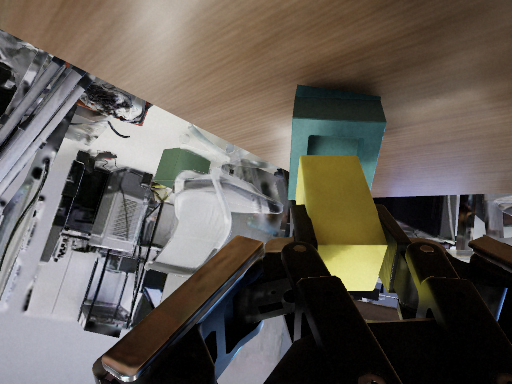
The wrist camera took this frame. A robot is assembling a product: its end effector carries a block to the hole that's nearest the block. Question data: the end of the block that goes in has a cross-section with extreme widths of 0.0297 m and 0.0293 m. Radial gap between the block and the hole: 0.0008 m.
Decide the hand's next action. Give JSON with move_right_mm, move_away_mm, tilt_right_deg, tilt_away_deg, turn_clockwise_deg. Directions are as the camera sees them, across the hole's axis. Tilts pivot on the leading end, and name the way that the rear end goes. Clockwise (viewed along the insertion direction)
{"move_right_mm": 4.6, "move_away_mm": 5.7, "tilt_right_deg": -7, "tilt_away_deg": -2, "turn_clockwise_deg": -1}
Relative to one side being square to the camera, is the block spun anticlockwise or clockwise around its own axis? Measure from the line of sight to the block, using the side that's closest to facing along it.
Clockwise
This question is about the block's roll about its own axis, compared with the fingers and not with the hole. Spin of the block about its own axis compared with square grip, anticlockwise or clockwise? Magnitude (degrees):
Clockwise, 1°
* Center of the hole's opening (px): [333, 159]
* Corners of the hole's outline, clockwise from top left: [308, 134], [365, 138], [355, 182], [304, 179]
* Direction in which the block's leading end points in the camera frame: [0.00, -0.65, 0.76]
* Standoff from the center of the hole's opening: 25.2 mm
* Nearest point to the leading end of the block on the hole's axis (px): [334, 186]
